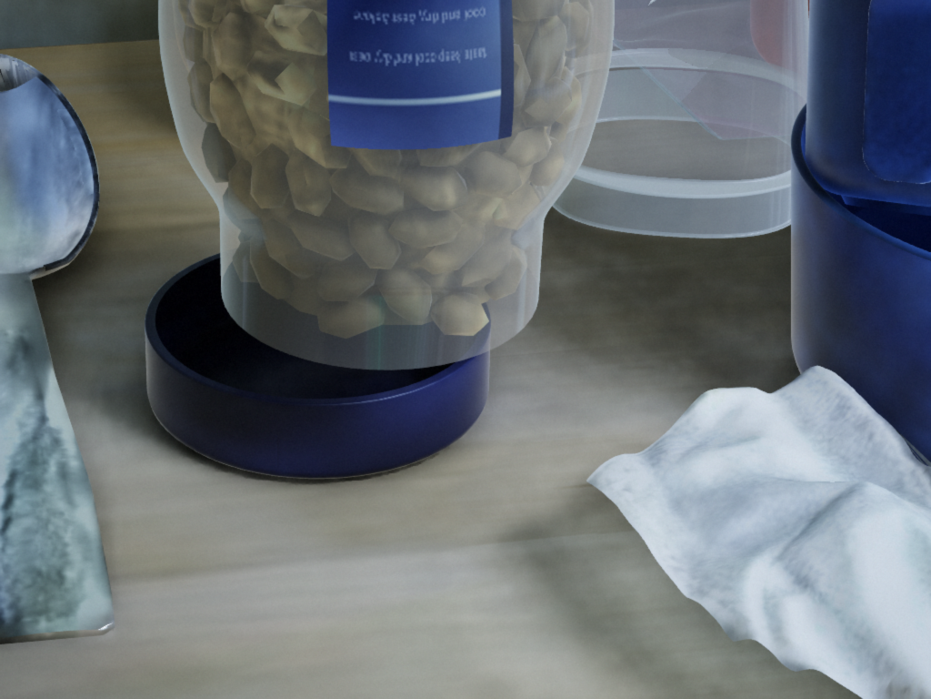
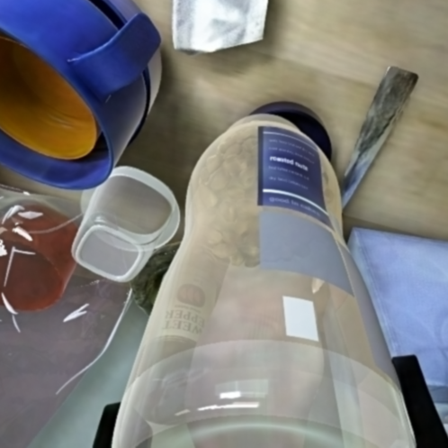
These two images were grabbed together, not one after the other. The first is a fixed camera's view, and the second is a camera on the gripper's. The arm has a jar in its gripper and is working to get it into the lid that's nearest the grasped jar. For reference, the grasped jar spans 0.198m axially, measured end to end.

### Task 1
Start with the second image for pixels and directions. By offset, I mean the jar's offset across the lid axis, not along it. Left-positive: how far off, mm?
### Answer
13.2 mm
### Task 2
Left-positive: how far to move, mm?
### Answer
-13.2 mm
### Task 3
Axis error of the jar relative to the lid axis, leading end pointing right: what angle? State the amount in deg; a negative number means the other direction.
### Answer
0
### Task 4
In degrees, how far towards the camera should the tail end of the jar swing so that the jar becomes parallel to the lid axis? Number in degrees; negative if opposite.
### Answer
0
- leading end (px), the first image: (380, 291)
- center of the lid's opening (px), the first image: (318, 316)
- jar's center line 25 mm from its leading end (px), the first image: (381, 174)
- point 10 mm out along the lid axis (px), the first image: (318, 270)
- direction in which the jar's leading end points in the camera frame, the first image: [-0.02, 0.87, 0.49]
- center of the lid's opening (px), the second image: (282, 155)
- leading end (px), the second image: (262, 156)
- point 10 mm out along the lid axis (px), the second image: (283, 162)
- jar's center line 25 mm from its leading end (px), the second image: (263, 174)
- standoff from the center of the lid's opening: 2.3 mm
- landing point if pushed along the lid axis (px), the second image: (262, 155)
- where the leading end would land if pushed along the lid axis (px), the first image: (380, 302)
